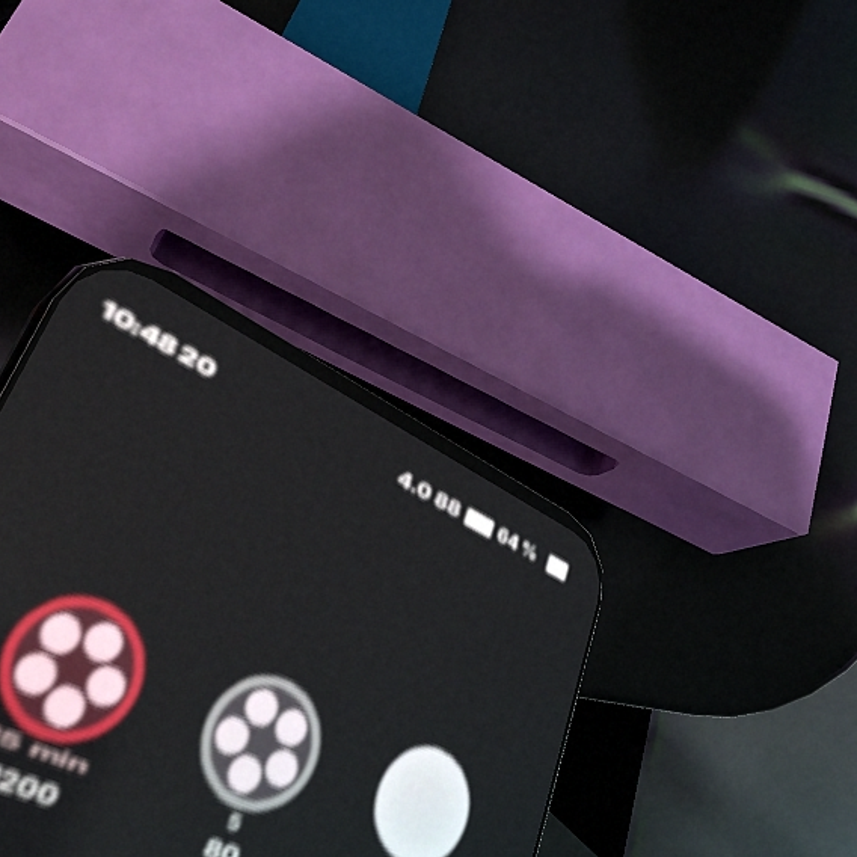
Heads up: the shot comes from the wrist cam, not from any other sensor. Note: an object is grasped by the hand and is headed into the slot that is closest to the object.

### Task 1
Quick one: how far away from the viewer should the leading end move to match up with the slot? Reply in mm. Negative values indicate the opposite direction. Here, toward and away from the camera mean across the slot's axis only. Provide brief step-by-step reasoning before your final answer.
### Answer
Leading end at (377, 404), slot at (394, 364)
Gap along the axis ≈ 18.0 mm
Pushed straight in, it lands at (425, 276)
Its miss has a component of 93.3 px toward the viewer
Scale that way ≈ 3.64 px/mm
Offset = 93.3 / 3.64 = 25.6 mm
So: 25.6

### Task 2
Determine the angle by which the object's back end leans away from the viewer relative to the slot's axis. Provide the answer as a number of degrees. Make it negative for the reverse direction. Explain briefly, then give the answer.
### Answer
Leading end at (377, 404)
30 mm back along its center line: (281, 659)
If it were straight, that would be at (280, 658)
The difference has a component of 0.2 px away from the viewer
At about 1.49 px/mm, that's 0.2 / 1.49 = 0.1 mm
Its back end leans asin(0.1 / 30) = 0° that way
So: 0

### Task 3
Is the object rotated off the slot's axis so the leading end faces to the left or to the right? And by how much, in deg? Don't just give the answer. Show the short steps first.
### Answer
Leading end at (377, 404)
30 mm back along its center line: (281, 659)
If it were straight, that would be at (280, 658)
The difference has a component of 0.5 px to the right
At about 9.87 px/mm, that's 0.5 / 9.87 = 0.1 mm
Its back end leans asin(0.1 / 30) = 0° that way
So: 0 degrees

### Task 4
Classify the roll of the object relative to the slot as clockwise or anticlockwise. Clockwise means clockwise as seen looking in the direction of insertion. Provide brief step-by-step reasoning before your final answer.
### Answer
Across its leading end, its midline runs from (121, 250) to (576, 526)
Matched to the slot, that would run from (107, 272) to (610, 519)
So it's rolled about 12° clockwise
So: clockwise
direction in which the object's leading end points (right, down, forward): [0.31, -0.87, 0.38]
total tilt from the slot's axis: 0 degrees
